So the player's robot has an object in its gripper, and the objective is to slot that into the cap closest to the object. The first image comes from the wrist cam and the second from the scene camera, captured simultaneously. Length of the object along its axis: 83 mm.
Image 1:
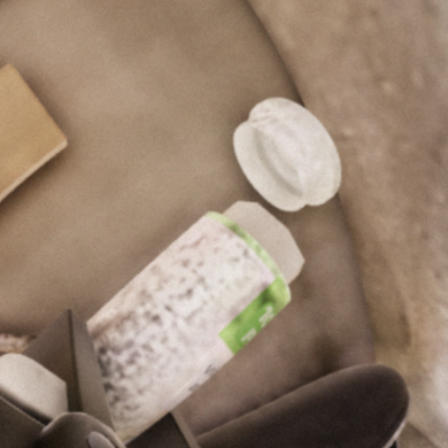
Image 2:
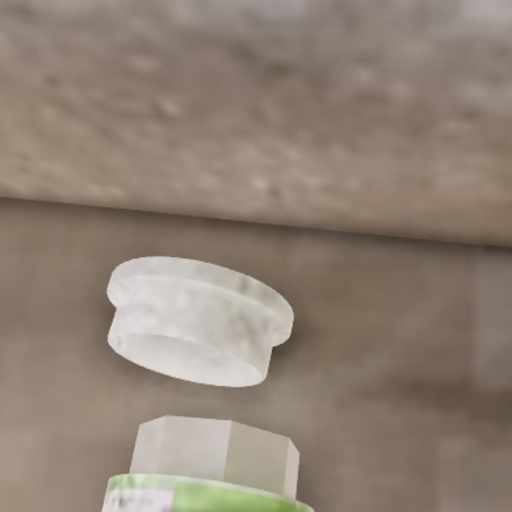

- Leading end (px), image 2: (220, 438)
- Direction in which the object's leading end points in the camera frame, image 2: [0.14, -0.85, 0.50]
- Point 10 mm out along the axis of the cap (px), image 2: (172, 418)
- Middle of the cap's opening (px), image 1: (266, 169)
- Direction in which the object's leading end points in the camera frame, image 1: [0.75, -0.66, 0.05]
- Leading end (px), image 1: (269, 237)
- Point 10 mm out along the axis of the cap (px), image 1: (239, 187)
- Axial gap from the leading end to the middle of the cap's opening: 13 mm
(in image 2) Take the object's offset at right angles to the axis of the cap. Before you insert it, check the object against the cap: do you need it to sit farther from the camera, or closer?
Farther
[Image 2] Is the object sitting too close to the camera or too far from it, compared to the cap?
Too close
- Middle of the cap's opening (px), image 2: (186, 360)
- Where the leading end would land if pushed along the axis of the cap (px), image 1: (306, 209)
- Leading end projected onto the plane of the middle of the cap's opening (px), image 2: (238, 351)
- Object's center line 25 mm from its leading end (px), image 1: (194, 305)
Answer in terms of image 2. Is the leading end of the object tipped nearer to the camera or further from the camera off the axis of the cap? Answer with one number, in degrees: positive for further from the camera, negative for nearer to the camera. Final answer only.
4
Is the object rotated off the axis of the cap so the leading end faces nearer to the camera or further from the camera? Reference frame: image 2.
Further
